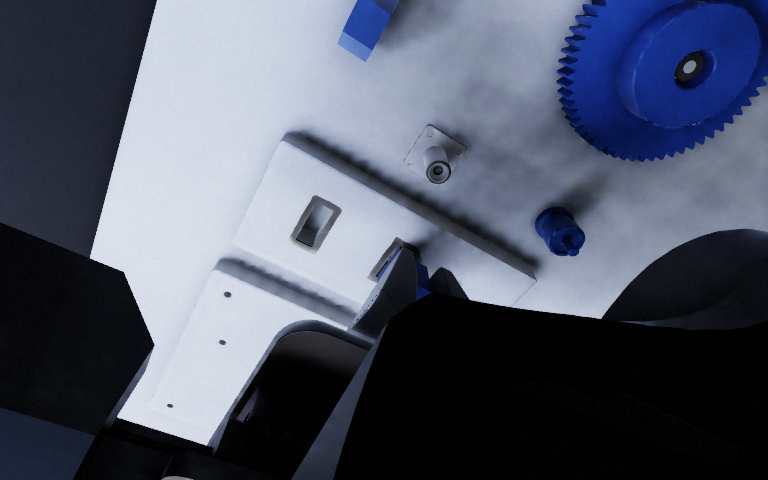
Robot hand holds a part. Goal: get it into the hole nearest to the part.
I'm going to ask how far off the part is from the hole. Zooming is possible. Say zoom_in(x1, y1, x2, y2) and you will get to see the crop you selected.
zoom_in(340, 220, 440, 320)
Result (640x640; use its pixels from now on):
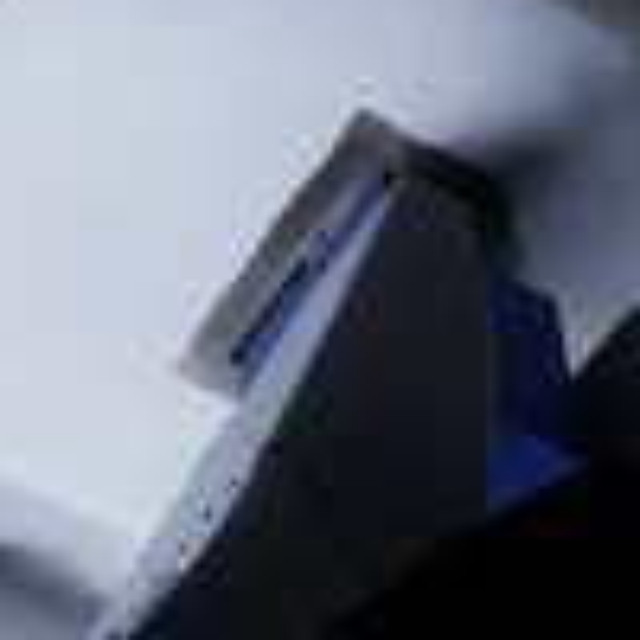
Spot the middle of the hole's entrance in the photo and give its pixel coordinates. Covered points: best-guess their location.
[364, 294]
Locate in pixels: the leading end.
[364, 291]
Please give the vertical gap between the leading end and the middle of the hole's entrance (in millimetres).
2.4 mm
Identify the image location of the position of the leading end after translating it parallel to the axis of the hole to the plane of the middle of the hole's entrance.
[363, 268]
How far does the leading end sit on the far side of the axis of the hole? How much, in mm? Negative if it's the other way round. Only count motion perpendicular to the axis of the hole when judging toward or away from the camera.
-2.0
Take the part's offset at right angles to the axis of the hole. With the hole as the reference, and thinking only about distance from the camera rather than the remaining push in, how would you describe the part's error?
Closer to the camera than the target
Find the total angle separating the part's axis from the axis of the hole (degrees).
4°
